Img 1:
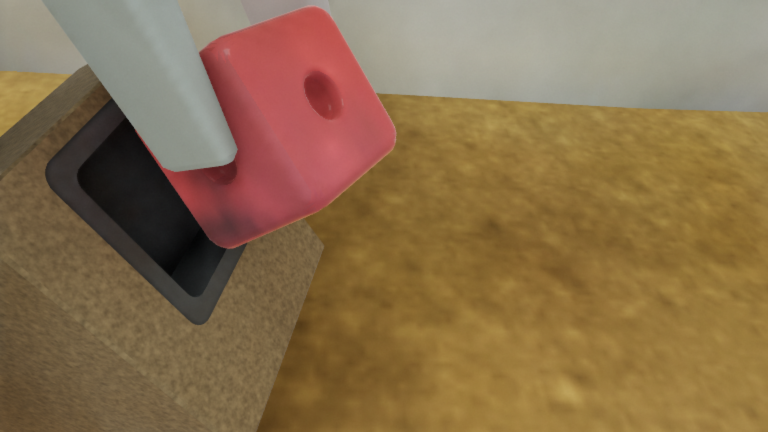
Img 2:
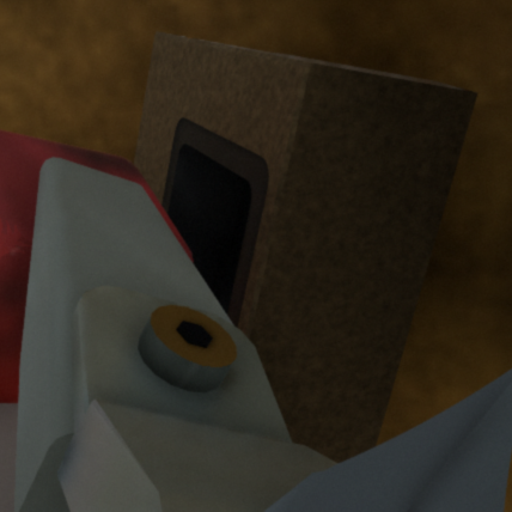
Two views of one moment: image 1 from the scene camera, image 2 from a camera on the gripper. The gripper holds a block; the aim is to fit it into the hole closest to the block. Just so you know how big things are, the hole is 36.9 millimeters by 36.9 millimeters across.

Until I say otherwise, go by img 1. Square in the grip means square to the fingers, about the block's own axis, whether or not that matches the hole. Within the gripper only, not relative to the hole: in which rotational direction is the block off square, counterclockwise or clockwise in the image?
Clockwise

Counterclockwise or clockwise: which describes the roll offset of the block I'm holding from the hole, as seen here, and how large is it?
Clockwise, 17.7°.

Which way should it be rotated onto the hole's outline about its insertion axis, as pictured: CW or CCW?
CCW

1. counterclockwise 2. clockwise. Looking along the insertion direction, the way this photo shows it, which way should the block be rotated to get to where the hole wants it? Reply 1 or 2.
1

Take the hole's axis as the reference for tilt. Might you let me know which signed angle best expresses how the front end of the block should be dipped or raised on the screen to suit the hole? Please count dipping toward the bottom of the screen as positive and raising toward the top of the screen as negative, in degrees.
-7.3°

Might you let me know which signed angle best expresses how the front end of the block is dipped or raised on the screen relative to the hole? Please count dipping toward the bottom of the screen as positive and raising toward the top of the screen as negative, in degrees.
+7.3°

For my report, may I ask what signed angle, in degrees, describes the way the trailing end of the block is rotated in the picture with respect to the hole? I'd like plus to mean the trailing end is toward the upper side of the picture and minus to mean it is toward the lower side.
+7.3°

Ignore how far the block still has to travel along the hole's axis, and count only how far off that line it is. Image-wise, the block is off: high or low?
High

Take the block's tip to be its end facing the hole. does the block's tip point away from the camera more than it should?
yes

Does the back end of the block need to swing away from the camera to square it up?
Yes

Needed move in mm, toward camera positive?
3.7 mm

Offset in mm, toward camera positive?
-3.7 mm
